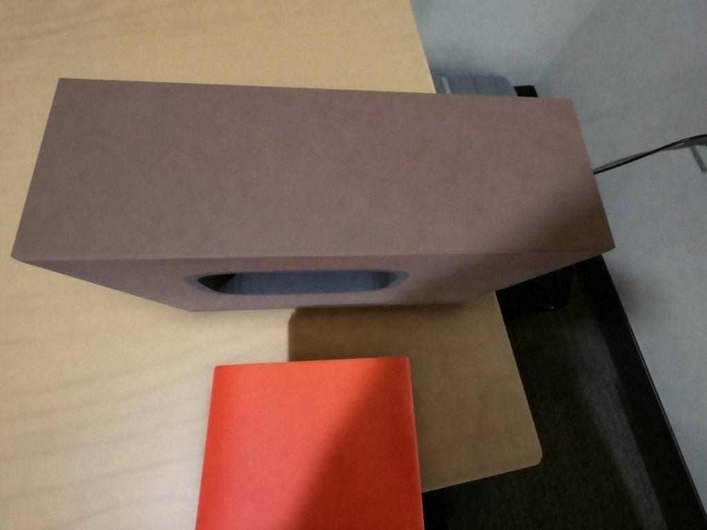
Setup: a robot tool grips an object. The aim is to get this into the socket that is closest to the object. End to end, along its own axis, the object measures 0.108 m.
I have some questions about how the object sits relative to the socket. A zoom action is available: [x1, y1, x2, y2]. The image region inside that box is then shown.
[10, 100, 440, 530]
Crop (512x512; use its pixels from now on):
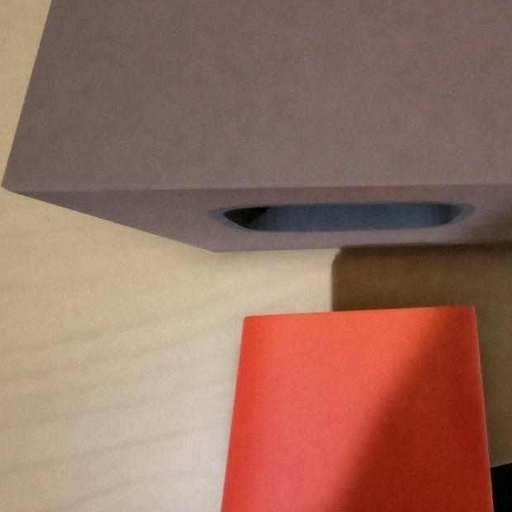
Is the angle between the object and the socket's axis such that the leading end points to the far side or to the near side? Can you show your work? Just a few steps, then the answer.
If it were straight, the object would be seen about 92° from end-on
It's seen about 87° from end-on
Its back end leans 92 - 87 = 5° to the near side, so its leading end points to the far side
Answer: far side
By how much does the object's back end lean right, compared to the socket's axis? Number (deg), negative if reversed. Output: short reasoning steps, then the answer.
Leading end at (363, 311)
20 mm back along its center line: (362, 435)
If it were straight, that would be at (364, 431)
The difference has a component of 2.2 px left
At about 5.91 px/mm, that's 2.2 / 5.91 = 0.4 mm
Its back end leans asin(0.4 / 20) = 1° that way, so its leading end points right
Answer: -1
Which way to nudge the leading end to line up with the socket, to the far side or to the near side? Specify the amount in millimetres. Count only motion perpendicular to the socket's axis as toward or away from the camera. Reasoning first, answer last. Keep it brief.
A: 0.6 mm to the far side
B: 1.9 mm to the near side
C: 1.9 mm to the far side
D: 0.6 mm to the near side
Leading end at (363, 311), socket at (348, 219)
Gap along the axis ≈ 17.3 mm
Pushed straight in, it lands at (362, 221)
Its miss has a component of 2.0 px to the far side
Scale that way ≈ 1.07 px/mm
Offset = 2.0 / 1.07 = 1.9 mm
Answer: B
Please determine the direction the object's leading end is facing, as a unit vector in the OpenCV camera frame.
[-0.04, -0.94, 0.35]
